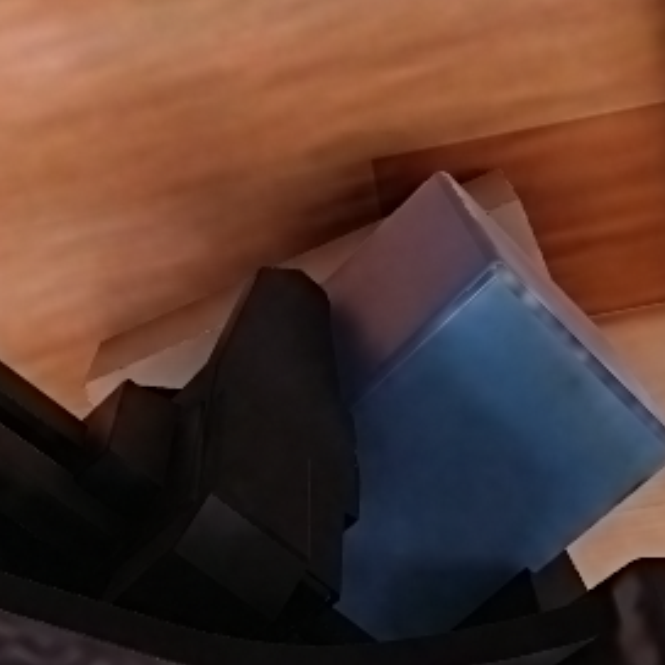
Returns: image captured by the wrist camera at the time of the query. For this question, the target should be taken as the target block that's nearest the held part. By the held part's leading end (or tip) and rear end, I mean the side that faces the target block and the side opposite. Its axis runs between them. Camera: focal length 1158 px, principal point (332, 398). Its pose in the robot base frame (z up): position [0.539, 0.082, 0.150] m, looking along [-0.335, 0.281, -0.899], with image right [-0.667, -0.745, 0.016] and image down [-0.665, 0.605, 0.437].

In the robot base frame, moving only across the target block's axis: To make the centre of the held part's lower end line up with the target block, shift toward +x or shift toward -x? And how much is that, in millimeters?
1 mm -x
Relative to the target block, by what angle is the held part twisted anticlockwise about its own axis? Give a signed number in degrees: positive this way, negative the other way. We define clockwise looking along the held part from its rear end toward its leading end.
21
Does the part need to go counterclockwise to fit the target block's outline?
No
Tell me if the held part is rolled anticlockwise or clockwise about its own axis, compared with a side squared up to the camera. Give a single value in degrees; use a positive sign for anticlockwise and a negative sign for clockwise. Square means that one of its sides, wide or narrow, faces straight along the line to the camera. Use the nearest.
35
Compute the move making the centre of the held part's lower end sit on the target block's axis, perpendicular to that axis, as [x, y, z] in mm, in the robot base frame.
[-0.6, -0.2, 0.0]
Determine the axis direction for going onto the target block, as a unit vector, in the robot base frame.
[0.00, 0.00, -1.00]
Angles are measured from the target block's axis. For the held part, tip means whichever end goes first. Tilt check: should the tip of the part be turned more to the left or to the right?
right
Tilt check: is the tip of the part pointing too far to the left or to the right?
left
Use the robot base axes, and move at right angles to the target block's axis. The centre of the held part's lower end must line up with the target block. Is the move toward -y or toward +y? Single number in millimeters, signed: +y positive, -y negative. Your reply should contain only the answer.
0
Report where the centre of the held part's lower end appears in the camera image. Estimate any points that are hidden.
(337, 424)
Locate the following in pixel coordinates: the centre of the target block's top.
(340, 390)
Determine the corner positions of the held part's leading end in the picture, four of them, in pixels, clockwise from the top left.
(80, 516), (439, 164), (603, 330), (253, 639)
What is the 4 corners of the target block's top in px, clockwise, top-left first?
(78, 382), (522, 195), (598, 397), (183, 558)
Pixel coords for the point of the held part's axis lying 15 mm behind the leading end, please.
(351, 490)
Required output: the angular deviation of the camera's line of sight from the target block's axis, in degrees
26
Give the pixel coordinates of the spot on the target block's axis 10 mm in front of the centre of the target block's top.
(342, 425)
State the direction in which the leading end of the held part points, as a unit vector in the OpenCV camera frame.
[-0.10, -0.45, 0.89]
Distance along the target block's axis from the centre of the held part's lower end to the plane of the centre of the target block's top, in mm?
10 mm
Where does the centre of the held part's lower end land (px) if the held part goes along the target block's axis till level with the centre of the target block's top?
(335, 387)
